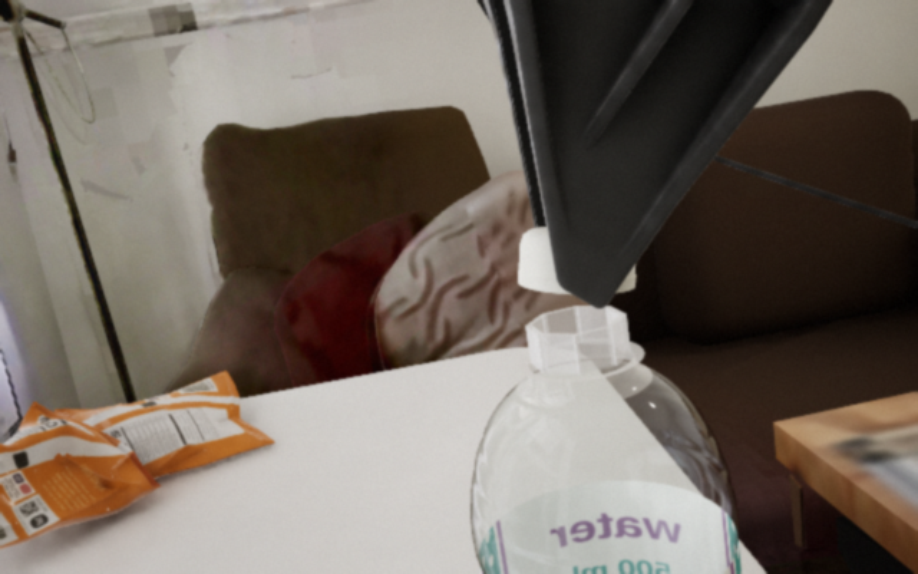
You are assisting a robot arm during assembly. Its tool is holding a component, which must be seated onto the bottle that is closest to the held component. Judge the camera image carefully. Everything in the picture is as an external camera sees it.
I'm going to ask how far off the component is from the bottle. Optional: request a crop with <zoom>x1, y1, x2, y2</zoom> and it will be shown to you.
<zoom>490, 220, 690, 420</zoom>
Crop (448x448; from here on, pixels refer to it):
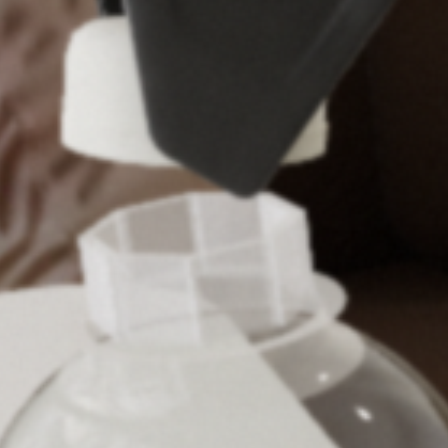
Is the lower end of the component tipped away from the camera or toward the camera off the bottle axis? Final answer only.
Toward
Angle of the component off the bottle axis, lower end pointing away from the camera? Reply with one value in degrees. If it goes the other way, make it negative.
-4
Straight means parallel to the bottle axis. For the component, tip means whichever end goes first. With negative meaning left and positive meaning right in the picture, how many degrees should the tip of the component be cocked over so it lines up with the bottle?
9°
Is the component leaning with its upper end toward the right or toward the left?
Its upper end is leaning toward the right.
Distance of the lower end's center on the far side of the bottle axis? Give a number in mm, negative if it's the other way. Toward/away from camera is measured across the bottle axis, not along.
13.2
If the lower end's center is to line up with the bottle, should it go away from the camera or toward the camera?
Toward
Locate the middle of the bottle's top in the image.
(190, 224)
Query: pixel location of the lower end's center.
(192, 143)
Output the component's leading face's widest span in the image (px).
264 px
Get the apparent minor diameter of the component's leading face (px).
46 px
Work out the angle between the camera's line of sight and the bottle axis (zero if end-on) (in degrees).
73°
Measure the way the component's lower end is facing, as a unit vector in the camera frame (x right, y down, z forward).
[-0.01, 0.98, 0.18]
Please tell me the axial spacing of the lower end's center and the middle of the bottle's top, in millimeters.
5.2 mm
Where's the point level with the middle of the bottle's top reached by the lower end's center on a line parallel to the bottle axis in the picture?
(198, 187)
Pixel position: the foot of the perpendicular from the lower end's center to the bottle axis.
(183, 177)
